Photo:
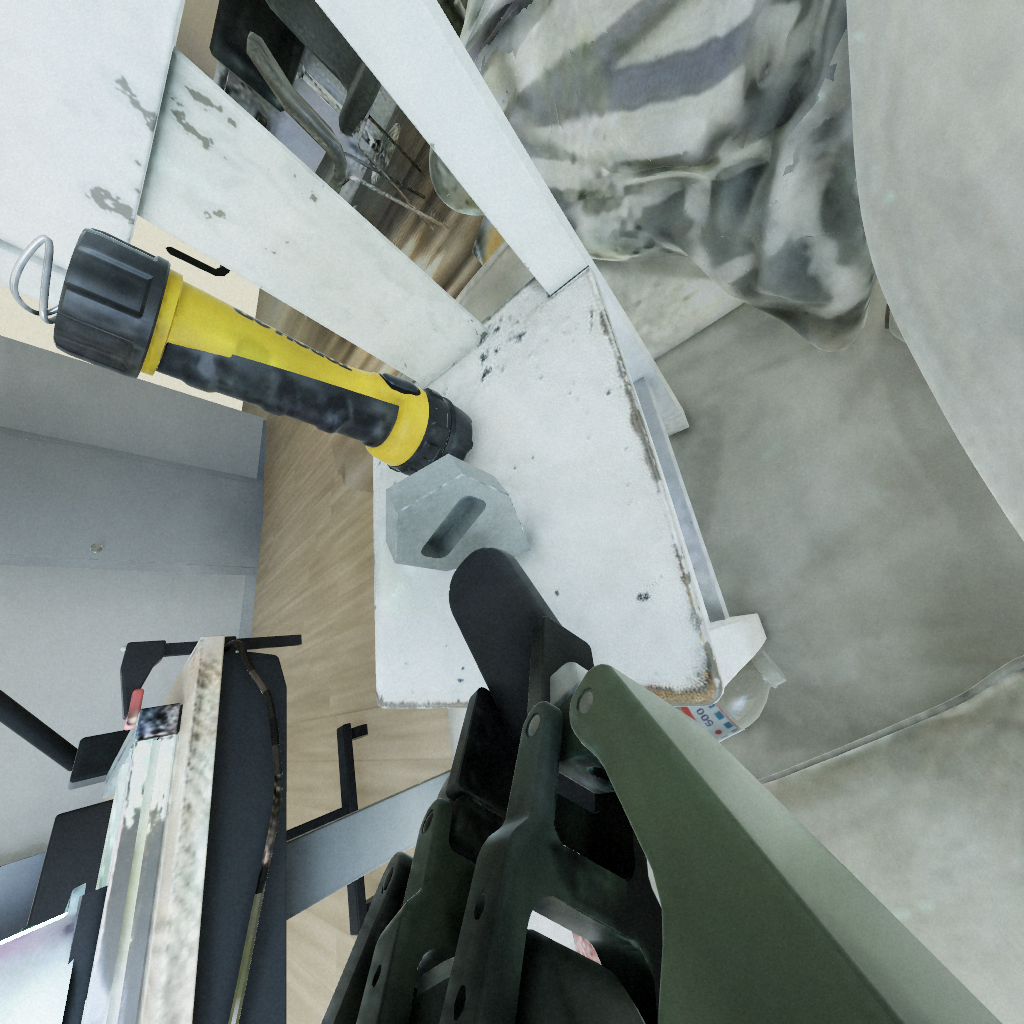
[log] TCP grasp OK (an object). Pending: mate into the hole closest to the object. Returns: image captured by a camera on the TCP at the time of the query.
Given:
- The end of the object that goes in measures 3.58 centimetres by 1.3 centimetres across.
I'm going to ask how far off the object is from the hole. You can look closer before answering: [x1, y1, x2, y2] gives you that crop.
[330, 460, 620, 750]
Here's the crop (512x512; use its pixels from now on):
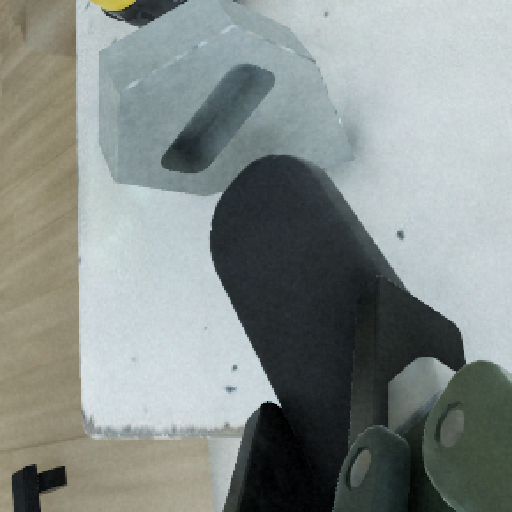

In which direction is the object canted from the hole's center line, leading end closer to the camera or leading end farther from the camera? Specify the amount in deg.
2.8° closer

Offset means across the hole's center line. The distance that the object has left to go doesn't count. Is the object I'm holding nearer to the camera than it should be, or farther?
It's farther than it should be.

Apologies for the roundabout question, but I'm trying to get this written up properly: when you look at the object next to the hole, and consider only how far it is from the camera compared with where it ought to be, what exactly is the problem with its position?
It's too far from the camera

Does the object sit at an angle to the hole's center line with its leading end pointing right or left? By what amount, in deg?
0.0°

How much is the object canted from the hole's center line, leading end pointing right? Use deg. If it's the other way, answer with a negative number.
0.0

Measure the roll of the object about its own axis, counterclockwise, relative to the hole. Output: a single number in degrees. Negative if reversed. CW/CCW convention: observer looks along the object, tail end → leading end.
+0.5

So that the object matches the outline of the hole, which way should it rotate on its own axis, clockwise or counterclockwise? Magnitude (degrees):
0.5° clockwise

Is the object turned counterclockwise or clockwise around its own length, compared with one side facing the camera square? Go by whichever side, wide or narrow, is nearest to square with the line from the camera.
Counterclockwise

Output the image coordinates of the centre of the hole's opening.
(218, 121)

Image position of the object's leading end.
(245, 179)

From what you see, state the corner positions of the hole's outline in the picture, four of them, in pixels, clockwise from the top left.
(237, 58), (282, 75), (201, 176), (153, 167)

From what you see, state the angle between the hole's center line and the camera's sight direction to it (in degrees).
49.5

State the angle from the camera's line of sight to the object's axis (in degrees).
58.1

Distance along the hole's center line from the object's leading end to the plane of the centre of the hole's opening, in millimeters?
17.9 mm

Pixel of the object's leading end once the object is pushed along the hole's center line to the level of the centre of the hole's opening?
(219, 134)
